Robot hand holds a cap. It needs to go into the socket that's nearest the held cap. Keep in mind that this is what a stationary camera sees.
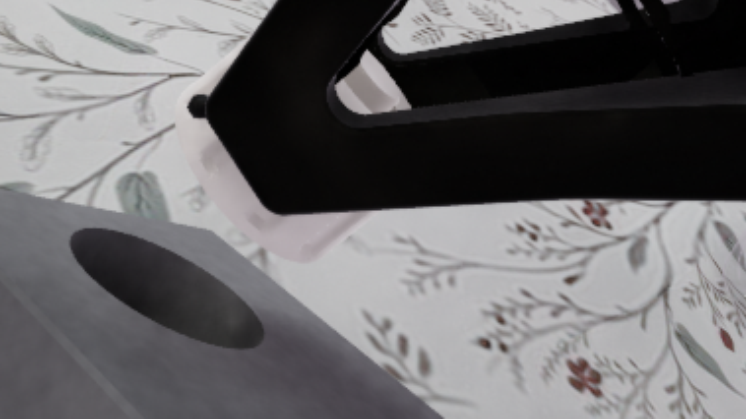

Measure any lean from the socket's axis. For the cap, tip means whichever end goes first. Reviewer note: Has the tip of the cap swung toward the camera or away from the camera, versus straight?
The tip has swung 19° away from the camera.
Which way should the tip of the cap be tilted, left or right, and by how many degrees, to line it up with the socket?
Right, 18 degrees
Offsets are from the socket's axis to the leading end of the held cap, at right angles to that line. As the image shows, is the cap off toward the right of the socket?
Yes
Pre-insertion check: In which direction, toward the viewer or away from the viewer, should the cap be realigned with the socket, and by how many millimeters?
Away from the viewer, 4.0 mm
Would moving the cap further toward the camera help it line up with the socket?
No
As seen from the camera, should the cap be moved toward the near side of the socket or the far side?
far
